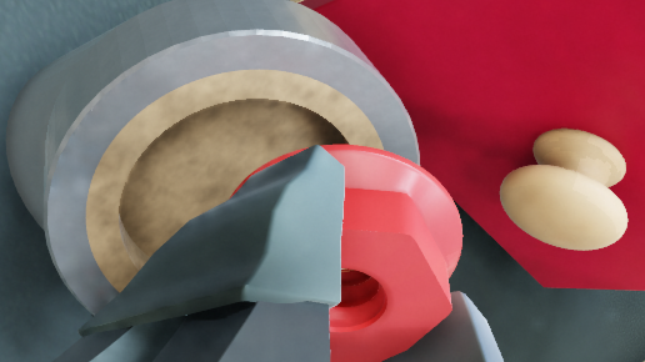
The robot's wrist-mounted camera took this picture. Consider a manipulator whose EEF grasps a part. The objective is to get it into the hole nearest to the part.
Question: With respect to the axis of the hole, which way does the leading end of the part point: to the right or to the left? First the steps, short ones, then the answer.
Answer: Leading end at (340, 237)
10 mm back along its center line: (340, 288)
If it were straight, that would be at (362, 279)
The difference has a component of 23.5 px to the left
At about 7.21 px/mm, that's 23.5 / 7.21 = 3.3 mm
Its rear end leans asin(3.3 / 10) = 19° that way, so its leading end points to the right
Final answer: Right
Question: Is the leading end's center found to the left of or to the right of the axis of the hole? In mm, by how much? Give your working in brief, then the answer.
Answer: Leading end at (340, 237), hole at (245, 208)
Gap along the axis ≈ 16.7 mm
Pushed straight in, it lands at (311, 180)
Its miss has a component of 71.6 px to the right
Scale that way ≈ 6.06 px/mm
Offset = 71.6 / 6.06 = 11.8 mm
Final answer: 11.8 mm right
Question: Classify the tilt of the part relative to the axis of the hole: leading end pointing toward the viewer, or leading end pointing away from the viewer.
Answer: Toward
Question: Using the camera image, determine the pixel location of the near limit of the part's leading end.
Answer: (304, 146)
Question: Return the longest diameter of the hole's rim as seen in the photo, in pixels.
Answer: 248
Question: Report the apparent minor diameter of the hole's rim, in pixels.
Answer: 199
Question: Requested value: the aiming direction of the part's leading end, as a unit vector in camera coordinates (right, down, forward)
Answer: [0.01, -0.59, 0.81]
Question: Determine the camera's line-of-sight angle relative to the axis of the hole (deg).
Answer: 36
